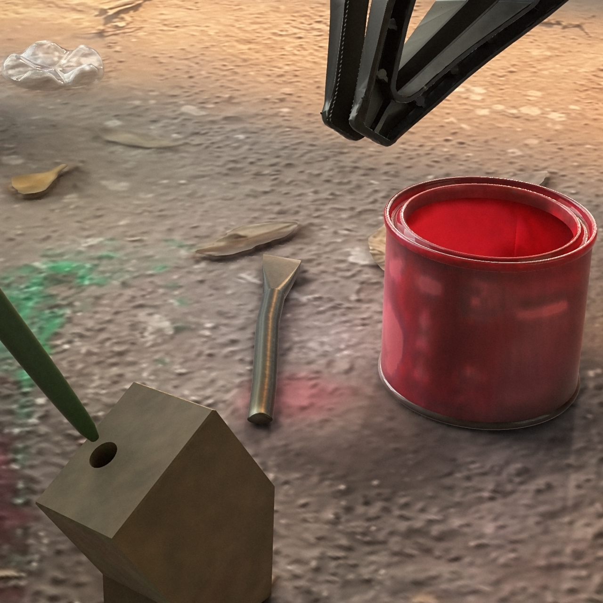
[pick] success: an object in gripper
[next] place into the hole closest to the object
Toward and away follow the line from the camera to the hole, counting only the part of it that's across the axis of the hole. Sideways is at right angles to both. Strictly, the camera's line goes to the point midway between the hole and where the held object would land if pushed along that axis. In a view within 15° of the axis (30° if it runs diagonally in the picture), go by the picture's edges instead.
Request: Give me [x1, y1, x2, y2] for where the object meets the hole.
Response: [30, 390, 130, 490]
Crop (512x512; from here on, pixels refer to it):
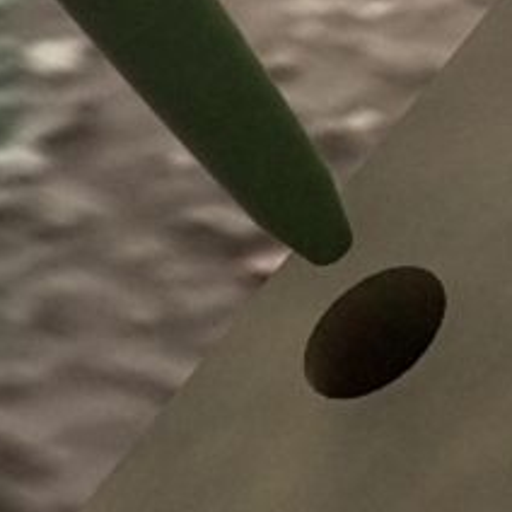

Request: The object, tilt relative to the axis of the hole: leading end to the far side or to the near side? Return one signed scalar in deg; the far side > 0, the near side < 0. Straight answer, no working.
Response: 6

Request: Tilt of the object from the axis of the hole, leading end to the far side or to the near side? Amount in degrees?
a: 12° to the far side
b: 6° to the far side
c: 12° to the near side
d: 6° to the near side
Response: b

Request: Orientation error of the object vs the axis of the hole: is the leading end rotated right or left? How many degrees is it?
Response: left, 3°

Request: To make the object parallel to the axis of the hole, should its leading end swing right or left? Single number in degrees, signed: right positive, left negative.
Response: 3

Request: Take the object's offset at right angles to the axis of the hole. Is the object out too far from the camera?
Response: Yes

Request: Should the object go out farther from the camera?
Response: No

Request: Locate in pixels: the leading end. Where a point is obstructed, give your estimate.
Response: (329, 245)

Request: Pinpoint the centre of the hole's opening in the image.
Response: (374, 332)

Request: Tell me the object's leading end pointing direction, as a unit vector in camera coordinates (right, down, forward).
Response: [0.35, 0.65, 0.67]

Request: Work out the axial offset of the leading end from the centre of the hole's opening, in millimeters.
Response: 3.8 mm

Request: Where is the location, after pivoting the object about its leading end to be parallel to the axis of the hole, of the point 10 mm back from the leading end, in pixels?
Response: (237, 139)

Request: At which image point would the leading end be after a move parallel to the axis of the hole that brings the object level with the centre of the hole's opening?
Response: (363, 284)
